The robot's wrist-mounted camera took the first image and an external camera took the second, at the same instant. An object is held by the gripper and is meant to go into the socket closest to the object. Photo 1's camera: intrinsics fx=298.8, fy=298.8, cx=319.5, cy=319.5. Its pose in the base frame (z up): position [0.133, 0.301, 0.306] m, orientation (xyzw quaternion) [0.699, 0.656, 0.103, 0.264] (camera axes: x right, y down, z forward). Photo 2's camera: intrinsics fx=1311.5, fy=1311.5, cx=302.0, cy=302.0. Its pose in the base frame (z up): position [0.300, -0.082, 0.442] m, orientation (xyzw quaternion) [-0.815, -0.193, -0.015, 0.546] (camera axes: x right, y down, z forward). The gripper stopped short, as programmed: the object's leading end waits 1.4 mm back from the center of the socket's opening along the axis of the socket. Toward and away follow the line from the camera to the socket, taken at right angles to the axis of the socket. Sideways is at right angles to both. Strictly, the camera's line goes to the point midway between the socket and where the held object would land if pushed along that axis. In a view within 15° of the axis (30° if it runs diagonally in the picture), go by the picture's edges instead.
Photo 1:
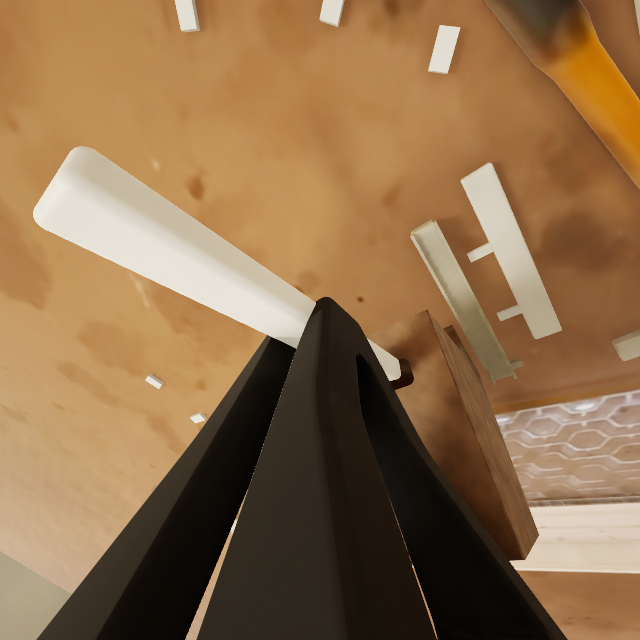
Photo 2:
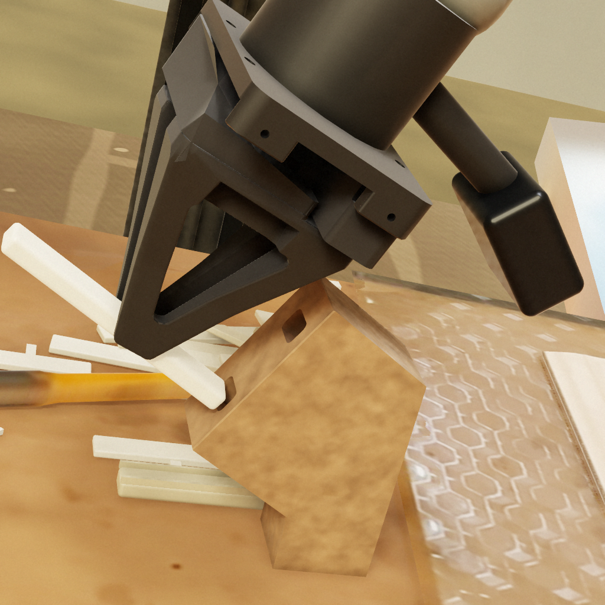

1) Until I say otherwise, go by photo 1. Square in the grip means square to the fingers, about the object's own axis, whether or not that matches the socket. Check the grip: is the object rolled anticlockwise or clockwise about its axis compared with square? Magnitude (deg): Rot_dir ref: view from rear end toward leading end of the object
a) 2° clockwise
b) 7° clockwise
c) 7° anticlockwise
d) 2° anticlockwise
b
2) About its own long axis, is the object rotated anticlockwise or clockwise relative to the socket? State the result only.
clockwise
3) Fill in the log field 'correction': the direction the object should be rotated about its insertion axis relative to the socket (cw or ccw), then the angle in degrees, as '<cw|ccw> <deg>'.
ccw 6
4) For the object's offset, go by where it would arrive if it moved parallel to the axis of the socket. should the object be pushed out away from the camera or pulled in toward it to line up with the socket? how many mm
pulled in toward the camera, 2.1 mm
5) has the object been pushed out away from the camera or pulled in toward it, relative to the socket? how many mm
pushed out away from the camera, 2.1 mm
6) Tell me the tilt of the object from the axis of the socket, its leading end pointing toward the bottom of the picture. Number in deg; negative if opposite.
-1
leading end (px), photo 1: (385, 372)
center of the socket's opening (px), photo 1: (392, 376)
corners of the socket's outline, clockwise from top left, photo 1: (371, 370), (407, 356), (415, 383), (377, 395)
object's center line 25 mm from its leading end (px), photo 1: (346, 350)
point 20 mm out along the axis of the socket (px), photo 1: (363, 358)
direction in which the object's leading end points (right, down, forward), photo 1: [0.59, 0.38, 0.71]
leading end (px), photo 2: (219, 396)
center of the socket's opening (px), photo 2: (225, 393)
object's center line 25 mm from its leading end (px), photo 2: (165, 355)
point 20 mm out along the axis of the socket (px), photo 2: (182, 361)
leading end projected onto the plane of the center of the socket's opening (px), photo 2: (222, 398)
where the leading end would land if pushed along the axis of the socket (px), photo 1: (387, 373)
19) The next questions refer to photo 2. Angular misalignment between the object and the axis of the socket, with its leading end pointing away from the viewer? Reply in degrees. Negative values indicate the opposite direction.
1
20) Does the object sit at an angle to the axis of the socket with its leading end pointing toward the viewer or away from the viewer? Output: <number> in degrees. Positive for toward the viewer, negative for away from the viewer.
-1
